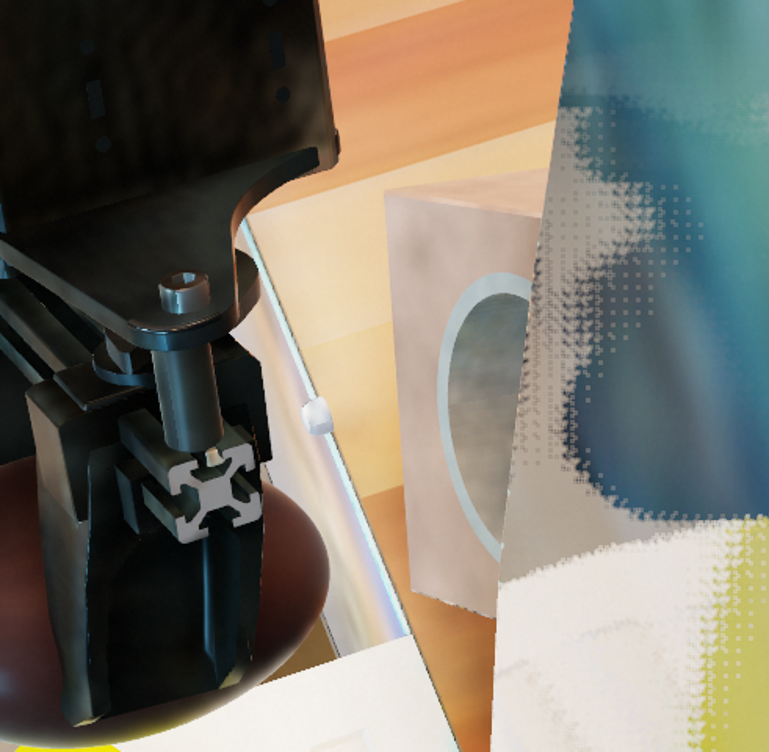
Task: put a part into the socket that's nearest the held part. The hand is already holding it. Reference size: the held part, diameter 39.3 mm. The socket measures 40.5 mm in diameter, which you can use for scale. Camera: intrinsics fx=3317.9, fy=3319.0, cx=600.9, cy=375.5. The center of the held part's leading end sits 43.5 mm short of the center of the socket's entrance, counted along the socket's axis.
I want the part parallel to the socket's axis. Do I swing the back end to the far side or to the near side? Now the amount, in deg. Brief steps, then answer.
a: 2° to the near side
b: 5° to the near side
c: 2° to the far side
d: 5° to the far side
Leading end at (319, 562)
30 mm back along its center line: (123, 592)
If it were straight, that would be at (121, 602)
The difference has a component of 3.2 px to the near side
At about 3.09 px/mm, that's 3.2 / 3.09 = 1.0 mm
Its back end leans asin(1.0 / 30) = 2° that way, so its leading end points to the far side
=> c

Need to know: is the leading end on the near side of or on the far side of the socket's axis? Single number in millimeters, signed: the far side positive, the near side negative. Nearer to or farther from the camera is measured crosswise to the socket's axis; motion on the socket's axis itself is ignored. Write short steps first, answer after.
Leading end at (319, 562), socket at (519, 428)
Gap along the axis ≈ 43.5 mm
Pushed straight in, it lands at (582, 508)
Its miss has a component of 47.1 px to the near side
Scale that way ≈ 3.57 px/mm
Offset = 47.1 / 3.57 = 13.2 mm
=> -13.2

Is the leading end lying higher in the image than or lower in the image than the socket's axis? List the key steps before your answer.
Leading end at (319, 562), socket at (519, 428)
Gap along the axis ≈ 43.5 mm
Pushed straight in, it lands at (582, 508)
Its miss has a component of 90.5 px toward the bottom of the picture
Scale that way ≈ 6.84 px/mm
Offset = 90.5 / 6.84 = 13.2 mm
=> lower

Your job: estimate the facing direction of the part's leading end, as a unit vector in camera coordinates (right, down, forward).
[0.82, -0.10, 0.57]

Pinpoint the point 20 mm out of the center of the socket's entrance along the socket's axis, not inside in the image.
(402, 450)
